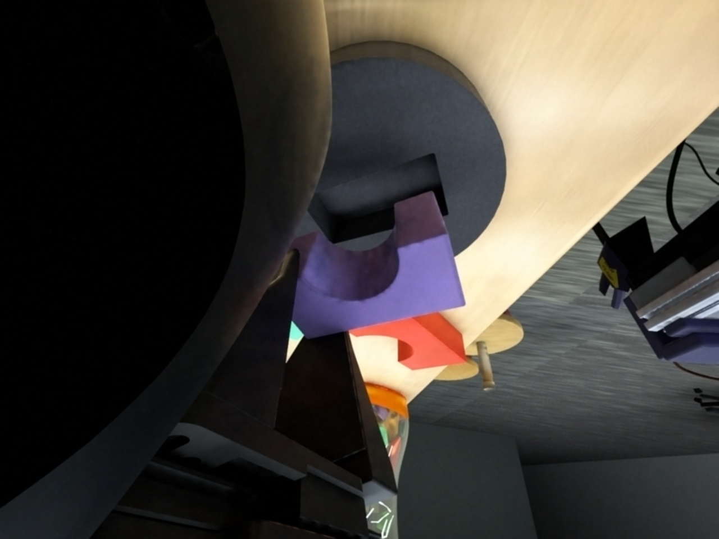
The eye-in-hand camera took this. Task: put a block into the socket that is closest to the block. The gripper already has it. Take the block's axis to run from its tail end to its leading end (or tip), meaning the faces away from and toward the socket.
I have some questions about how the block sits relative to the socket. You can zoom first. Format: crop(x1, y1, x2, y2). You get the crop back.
crop(190, 130, 470, 410)
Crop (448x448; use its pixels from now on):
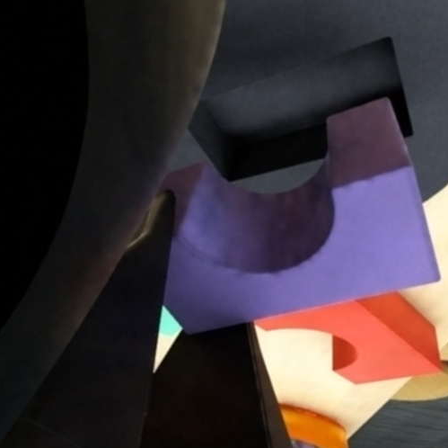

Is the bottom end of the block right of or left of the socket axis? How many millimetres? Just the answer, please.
Left, 0.6 mm

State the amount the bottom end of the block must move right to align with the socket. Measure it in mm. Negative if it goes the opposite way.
0.6

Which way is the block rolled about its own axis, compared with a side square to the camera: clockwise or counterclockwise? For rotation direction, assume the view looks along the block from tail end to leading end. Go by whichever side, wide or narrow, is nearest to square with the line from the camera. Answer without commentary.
Counterclockwise

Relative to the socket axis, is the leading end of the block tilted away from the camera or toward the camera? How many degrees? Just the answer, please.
Away, 13 degrees

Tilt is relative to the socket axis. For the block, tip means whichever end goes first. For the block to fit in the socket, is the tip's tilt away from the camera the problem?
Yes

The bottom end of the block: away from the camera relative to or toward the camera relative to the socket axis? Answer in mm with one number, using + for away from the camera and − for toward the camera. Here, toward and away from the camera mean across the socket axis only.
0.1

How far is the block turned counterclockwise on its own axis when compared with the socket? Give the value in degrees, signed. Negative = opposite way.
0

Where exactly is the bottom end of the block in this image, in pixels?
(285,186)

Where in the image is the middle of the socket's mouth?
(293,122)

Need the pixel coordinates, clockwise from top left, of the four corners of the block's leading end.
(159,175), (388,95), (415,197), (210,253)

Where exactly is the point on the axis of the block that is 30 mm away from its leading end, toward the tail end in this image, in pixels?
(279,248)

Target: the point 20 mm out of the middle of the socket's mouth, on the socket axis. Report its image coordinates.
(290,160)

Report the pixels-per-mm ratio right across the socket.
2.7

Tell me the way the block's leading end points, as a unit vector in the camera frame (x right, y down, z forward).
[0.08, -0.62, 0.78]

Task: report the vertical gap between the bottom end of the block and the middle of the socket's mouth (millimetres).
32.4 mm

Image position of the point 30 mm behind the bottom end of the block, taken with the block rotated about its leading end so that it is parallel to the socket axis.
(277,264)

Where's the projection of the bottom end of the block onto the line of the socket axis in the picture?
(287,186)

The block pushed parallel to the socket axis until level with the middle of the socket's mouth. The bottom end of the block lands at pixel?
(292,122)
